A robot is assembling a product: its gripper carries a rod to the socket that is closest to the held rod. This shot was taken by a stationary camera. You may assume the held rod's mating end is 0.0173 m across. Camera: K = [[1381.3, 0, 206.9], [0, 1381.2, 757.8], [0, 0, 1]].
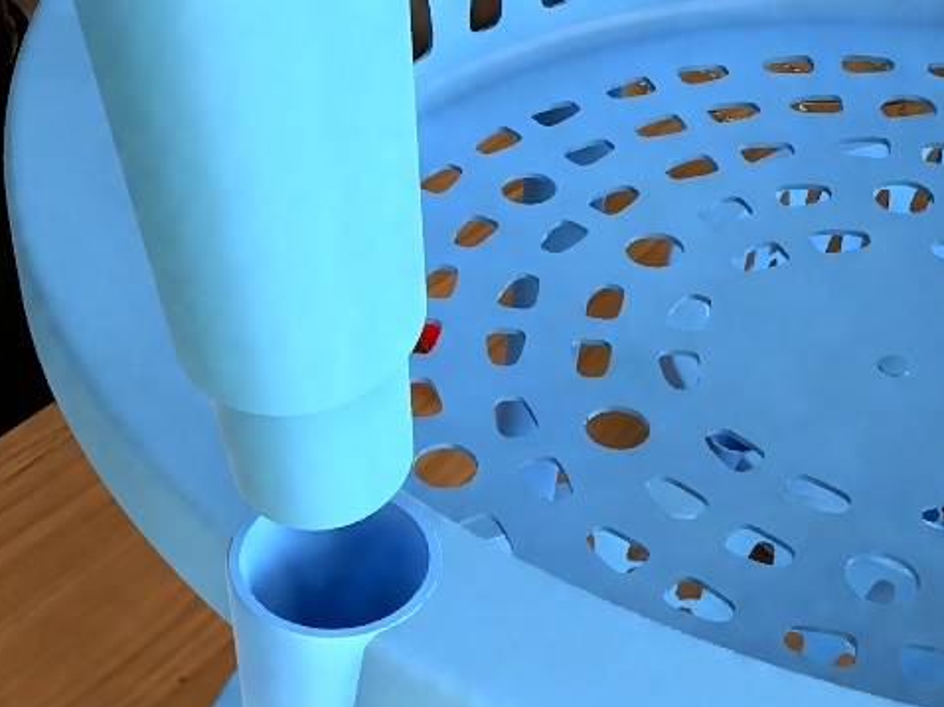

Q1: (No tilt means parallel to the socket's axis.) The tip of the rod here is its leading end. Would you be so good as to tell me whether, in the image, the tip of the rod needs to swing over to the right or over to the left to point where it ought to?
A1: It needs to swing 6° over to the left.
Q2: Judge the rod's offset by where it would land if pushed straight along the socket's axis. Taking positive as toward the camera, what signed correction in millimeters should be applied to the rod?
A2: -3 mm
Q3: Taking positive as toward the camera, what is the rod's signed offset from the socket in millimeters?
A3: +3 mm
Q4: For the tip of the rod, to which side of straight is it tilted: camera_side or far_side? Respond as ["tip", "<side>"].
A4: ["tip", "far_side"]
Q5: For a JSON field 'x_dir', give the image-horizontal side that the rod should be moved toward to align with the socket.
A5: right
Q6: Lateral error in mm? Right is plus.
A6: -1 mm
